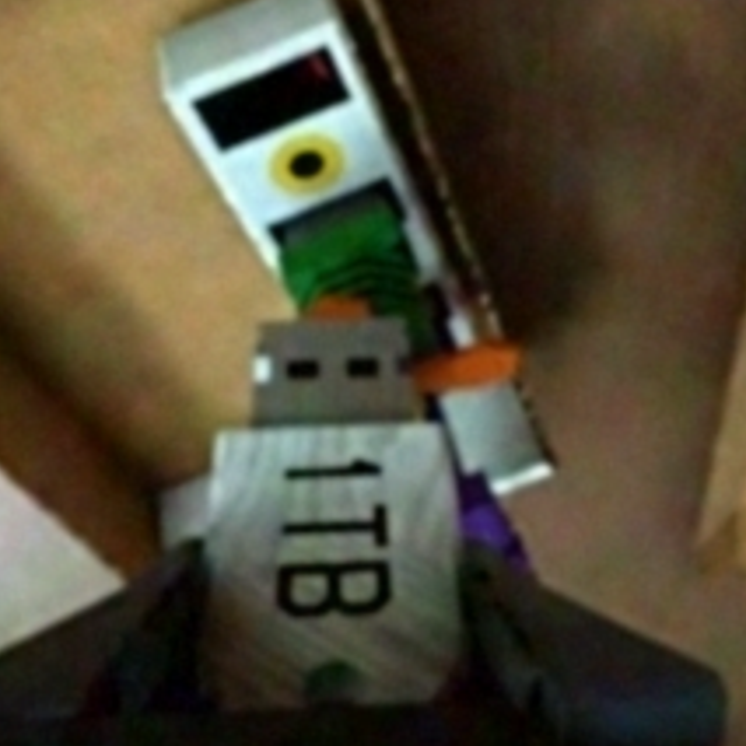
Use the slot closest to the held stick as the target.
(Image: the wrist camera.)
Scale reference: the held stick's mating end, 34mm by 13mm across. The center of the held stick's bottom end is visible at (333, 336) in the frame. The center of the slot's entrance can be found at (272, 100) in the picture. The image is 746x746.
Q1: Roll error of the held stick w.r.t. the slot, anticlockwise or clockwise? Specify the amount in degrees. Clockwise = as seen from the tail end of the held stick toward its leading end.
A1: clockwise, 19.6°
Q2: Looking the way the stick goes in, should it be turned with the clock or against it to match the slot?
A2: Against it
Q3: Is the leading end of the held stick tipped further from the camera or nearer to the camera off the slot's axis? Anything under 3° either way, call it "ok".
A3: further
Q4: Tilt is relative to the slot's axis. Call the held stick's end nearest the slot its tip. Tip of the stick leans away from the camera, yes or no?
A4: Yes
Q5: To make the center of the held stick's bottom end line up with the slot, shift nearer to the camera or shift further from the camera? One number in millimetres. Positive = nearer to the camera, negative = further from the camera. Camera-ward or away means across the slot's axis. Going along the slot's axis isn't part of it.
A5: 0.1
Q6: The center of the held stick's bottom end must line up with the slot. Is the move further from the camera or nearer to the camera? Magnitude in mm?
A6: nearer, 0.1 mm
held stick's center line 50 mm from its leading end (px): (334, 503)
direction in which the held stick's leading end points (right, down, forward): [-0.07, -0.59, 0.80]
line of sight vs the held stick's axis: 40.9°
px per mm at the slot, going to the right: 3.5
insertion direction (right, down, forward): [-0.24, -0.68, 0.69]
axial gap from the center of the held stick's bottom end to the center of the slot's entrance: 93.5 mm
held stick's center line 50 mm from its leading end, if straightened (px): (380, 518)
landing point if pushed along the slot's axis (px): (271, 100)
